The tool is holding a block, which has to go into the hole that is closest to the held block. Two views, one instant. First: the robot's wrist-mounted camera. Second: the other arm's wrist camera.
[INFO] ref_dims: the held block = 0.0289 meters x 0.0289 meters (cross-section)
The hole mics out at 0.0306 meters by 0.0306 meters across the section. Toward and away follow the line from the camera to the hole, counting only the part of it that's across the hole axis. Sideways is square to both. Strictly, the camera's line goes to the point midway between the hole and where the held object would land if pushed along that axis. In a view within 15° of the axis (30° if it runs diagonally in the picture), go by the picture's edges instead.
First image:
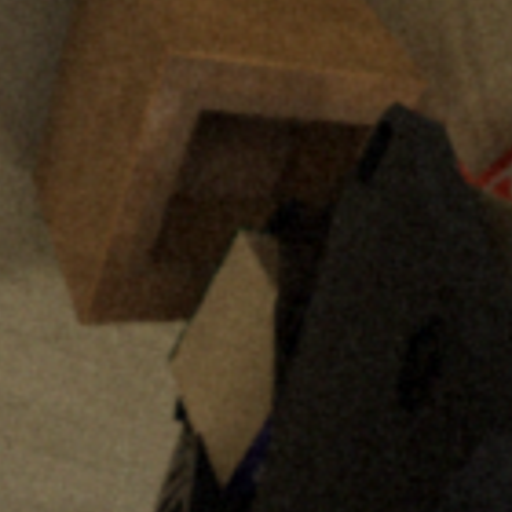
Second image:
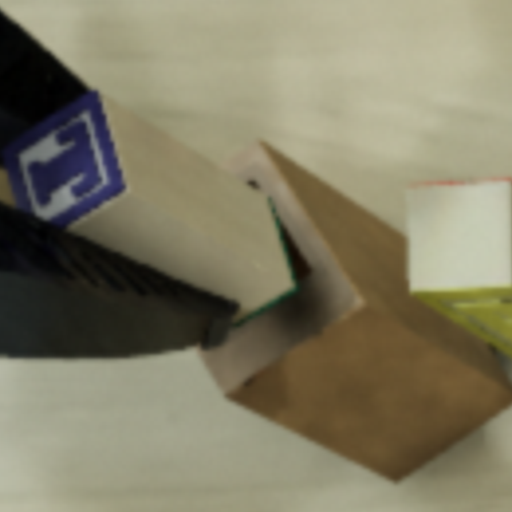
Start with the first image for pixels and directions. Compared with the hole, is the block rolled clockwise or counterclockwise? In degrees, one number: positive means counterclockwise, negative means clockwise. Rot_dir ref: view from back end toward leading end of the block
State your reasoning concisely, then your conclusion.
Across its leading end, its midline runs from (238, 370) to (313, 241)
Matched to the hole, that would run from (251, 370) to (301, 240)
So it's rolled about 10° clockwise
=> -10
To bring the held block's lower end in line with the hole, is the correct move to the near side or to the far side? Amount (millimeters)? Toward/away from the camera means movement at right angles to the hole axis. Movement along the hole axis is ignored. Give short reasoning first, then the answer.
The first image: leading end at (274, 308), hole at (258, 194)
The second image: leading end at (241, 270), hole at (235, 256)
Let g be the gap along the axis, d the offset away from the first image's camera, and s the offset to the right in the first image
s ≈ -6.5 mm
In the first image it looks 18.3 mm out along the axis: 0.73 g + 0.68 d + 0.02 s = 18.3
In the second image it looks -1.7 mm out along the axis: 0.85 g - 0.52 d + 0.12 s = -1.7
Solving: g = 9.4 mm, d = 17.1 mm
=> 17.1 mm to the near side
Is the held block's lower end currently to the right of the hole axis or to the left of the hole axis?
left
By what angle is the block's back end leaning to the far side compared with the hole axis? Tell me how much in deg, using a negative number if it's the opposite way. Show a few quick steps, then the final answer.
If it were straight, the block would be seen about 53° from end-on
It's seen about 46° from end-on
Its back end leans 53 - 46 = 7° to the near side, so its leading end points to the far side
=> -7
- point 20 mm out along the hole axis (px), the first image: (305, 280)
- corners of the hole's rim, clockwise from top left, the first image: (199, 109), (372, 124), (305, 262), (146, 263)
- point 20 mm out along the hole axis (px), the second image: (130, 195)
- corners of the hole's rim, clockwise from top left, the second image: (158, 242), (253, 178), (313, 271), (218, 335)
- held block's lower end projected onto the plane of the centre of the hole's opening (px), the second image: (287, 297)
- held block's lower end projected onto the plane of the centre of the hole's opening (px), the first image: (255, 270)
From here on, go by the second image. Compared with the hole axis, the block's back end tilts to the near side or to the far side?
far side
